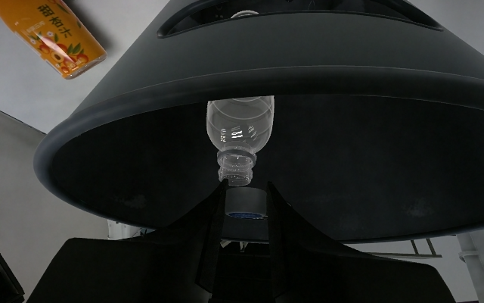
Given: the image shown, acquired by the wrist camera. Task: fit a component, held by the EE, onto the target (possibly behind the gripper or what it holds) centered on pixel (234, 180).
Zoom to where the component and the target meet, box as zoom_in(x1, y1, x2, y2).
zoom_in(180, 140, 280, 240)
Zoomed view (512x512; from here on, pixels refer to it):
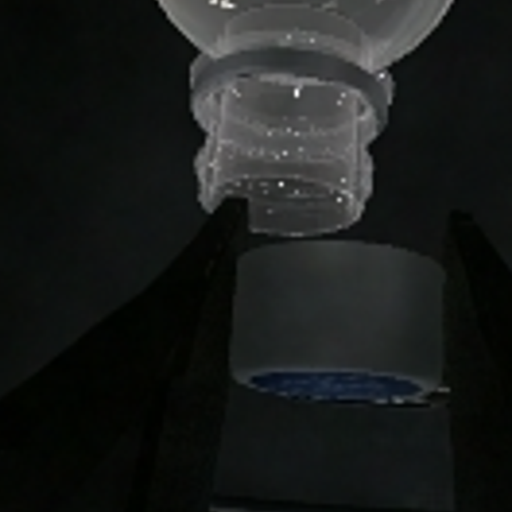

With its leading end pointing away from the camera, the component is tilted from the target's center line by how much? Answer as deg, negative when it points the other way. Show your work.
If it were straight, the component would be seen about 71° from end-on
It's seen about 75° from end-on
Its rear end leans 75 - 71 = 4° further from the camera, so its leading end points nearer to the camera
Answer: -4

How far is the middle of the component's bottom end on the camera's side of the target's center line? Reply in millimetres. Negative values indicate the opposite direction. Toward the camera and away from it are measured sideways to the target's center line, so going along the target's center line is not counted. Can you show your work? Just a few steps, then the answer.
Leading end at (339, 270), target at (281, 207)
Gap along the axis ≈ 8.3 mm
Pushed straight on, it lands at (341, 218)
Its miss has a component of 6.7 px further from the camera
Scale that way ≈ 2.48 px/mm
Offset = 6.7 / 2.48 = 2.7 mm
Answer: -2.7
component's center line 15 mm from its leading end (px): (335, 375)
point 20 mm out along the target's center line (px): (270, 341)
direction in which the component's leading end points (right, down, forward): [0.05, -0.89, 0.46]
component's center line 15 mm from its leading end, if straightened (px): (335, 373)
